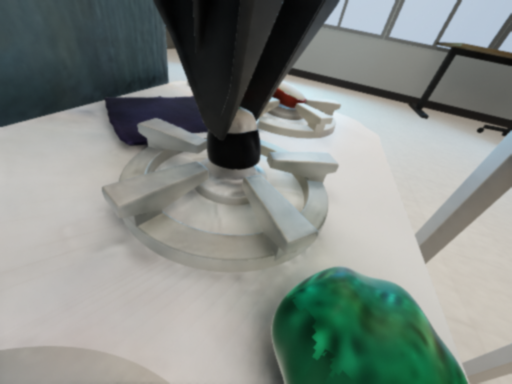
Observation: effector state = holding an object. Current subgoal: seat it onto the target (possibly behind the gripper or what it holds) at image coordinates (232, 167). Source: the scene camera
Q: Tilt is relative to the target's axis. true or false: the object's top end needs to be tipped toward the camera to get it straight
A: true
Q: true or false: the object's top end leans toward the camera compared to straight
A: false
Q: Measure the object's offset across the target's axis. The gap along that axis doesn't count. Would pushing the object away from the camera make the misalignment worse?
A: No
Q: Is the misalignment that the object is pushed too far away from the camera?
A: No
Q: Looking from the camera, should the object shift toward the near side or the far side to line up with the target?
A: Far side
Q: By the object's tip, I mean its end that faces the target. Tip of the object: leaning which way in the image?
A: Right
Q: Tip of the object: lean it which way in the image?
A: Left
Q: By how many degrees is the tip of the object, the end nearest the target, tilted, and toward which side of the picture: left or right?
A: 6° to the right
